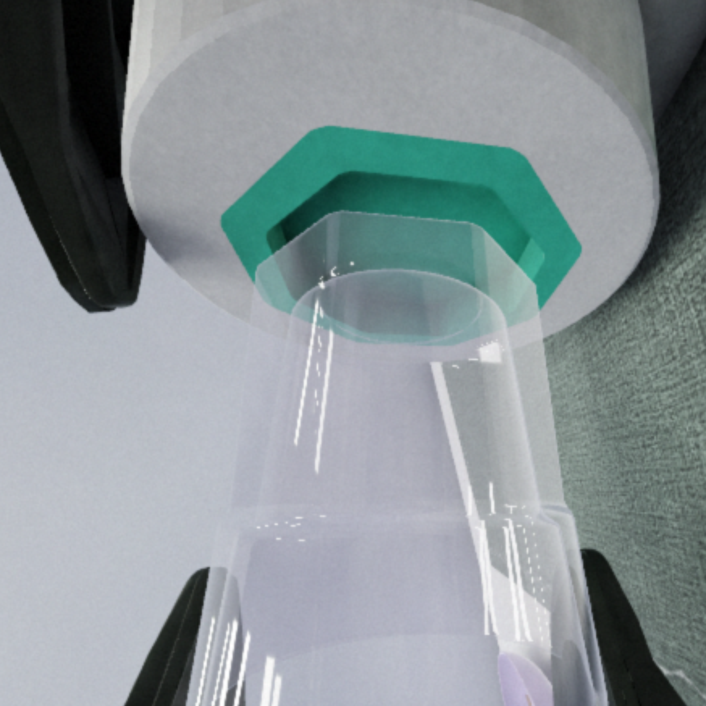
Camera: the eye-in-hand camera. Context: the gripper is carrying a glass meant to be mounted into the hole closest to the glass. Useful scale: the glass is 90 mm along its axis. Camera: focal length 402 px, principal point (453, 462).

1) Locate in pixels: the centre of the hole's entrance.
(410, 279)
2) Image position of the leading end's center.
(401, 306)
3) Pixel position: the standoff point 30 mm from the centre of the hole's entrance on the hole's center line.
(411, 384)
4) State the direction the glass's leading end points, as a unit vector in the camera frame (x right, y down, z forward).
[-0.03, -0.99, 0.14]
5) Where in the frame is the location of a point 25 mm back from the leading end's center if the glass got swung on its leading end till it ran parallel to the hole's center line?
(403, 402)
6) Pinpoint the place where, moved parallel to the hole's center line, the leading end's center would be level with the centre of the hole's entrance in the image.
(401, 261)
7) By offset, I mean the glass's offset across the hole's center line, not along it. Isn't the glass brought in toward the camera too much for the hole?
Yes
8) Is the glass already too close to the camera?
Yes
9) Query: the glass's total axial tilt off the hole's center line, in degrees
1
